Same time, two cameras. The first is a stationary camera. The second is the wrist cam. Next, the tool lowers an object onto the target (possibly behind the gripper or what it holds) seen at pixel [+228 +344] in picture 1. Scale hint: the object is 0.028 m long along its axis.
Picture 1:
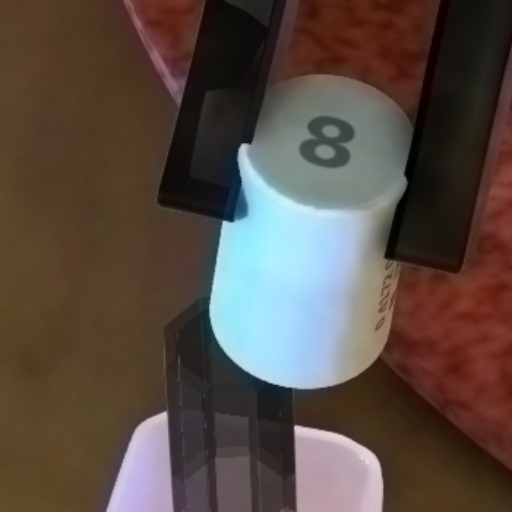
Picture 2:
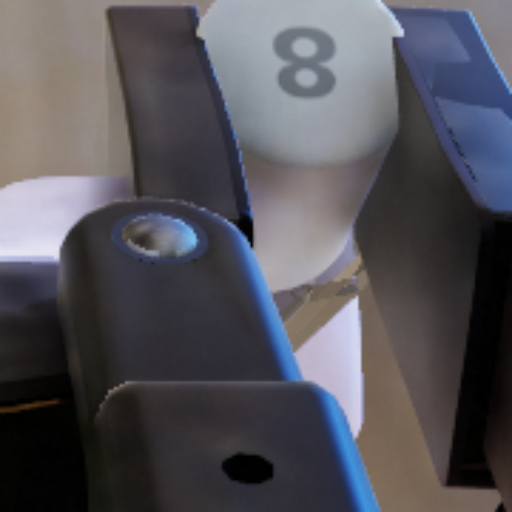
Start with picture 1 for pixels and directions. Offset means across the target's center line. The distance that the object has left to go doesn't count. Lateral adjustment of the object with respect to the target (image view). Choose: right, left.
Left
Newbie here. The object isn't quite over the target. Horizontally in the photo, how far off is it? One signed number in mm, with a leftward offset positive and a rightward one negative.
-7 mm
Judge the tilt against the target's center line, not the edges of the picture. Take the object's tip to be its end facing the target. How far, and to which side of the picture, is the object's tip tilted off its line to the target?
6° to the left
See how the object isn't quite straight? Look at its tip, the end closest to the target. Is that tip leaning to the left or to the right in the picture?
Left
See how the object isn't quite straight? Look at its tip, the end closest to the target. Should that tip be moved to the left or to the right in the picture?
Right
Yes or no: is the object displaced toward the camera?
Yes
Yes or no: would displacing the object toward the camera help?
No
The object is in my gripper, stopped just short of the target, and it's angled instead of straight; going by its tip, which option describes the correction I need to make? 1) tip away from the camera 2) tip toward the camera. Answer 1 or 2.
2
